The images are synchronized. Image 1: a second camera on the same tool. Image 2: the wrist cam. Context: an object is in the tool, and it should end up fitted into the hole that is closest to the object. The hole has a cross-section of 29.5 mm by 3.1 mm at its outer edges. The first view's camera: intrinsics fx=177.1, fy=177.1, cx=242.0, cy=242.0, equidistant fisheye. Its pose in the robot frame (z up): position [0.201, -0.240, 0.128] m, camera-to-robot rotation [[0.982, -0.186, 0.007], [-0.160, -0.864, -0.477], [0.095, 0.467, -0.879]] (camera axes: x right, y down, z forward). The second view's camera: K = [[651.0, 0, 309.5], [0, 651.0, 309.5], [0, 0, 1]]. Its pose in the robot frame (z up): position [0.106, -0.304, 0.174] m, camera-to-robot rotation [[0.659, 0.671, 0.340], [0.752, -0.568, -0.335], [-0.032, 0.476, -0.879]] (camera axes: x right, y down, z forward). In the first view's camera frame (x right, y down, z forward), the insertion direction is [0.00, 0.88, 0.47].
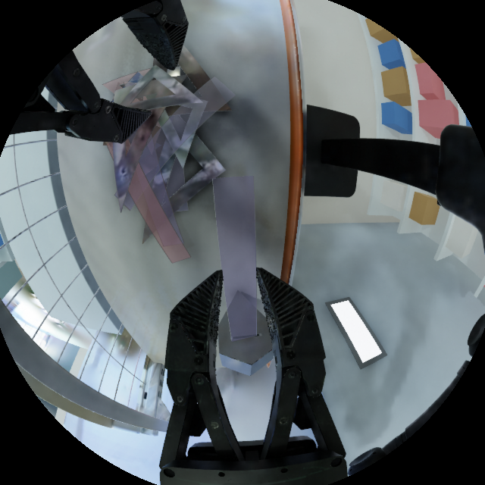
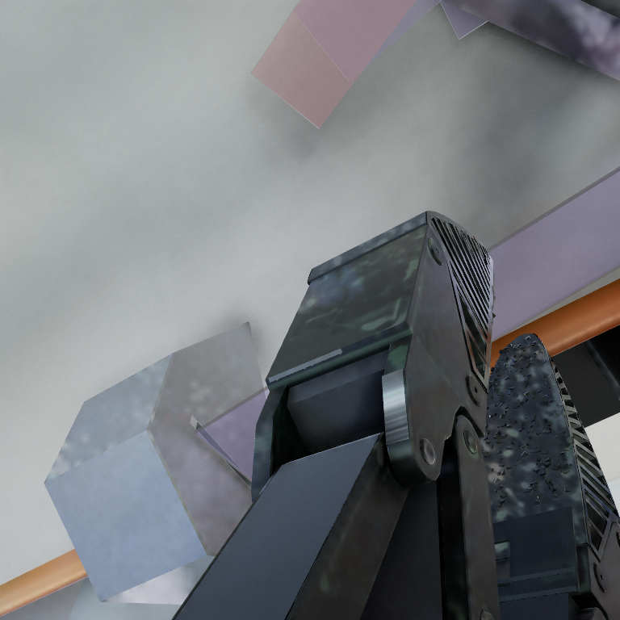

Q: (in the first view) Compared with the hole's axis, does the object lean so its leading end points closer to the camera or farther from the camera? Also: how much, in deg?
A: 5 degrees closer
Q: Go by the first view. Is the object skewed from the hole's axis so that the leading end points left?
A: no
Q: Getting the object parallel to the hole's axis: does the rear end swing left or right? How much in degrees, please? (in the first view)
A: 3 degrees right
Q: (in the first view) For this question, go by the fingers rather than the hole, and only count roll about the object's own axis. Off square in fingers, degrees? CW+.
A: -14°
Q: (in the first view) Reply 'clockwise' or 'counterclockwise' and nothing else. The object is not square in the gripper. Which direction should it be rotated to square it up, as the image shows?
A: clockwise
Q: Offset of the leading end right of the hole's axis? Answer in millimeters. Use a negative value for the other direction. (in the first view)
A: -2
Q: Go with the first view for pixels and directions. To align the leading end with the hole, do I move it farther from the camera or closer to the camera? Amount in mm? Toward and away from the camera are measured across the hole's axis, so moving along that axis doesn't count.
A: 4 mm farther
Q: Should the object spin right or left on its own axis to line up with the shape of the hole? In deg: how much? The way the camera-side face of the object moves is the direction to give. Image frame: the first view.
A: 9 degrees left
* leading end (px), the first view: [244, 338]
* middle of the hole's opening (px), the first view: [246, 336]
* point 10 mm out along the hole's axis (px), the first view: [246, 331]
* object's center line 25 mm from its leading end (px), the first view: [243, 324]
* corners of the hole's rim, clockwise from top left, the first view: [232, 336], [258, 333], [259, 335], [233, 339]
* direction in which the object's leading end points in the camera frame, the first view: [0.05, 0.92, 0.38]
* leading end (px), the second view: [224, 457]
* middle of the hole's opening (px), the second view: [225, 456]
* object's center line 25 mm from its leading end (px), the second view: [293, 416]
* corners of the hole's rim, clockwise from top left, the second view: [197, 421], [253, 483], [252, 490], [195, 428]
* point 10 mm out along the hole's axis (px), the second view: [252, 443]
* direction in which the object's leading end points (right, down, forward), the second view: [-0.82, 0.53, 0.20]
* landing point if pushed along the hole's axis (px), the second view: [219, 460]
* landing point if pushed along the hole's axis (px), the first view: [244, 339]
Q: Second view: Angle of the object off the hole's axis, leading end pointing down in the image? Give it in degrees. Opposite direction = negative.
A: 5
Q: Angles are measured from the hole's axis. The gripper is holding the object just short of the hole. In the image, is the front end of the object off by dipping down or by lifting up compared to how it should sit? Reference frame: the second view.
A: down
